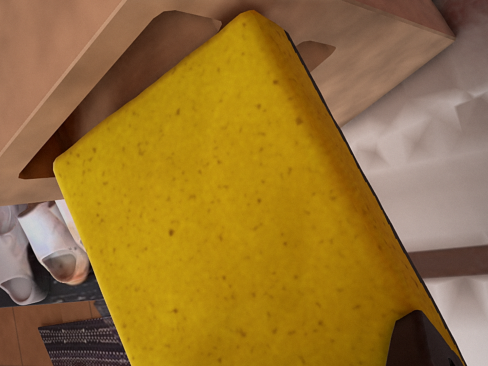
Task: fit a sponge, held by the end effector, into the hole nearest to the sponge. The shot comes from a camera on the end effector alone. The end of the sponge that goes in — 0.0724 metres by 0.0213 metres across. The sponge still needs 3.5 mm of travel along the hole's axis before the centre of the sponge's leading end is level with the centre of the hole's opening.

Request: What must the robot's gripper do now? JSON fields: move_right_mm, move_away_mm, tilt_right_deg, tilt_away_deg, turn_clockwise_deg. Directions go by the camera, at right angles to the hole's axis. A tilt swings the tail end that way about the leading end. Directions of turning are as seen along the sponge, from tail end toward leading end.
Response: {"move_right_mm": -12.9, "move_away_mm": 2.1, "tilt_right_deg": 1, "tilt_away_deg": -1, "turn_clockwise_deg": -11}
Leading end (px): (160, 93)
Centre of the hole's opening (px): (112, 106)
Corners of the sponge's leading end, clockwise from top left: (47, 159), (246, 1), (281, 23), (96, 162)
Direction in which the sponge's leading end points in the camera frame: [-0.43, -0.87, 0.24]
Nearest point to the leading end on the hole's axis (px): (117, 117)
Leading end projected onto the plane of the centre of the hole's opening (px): (155, 83)
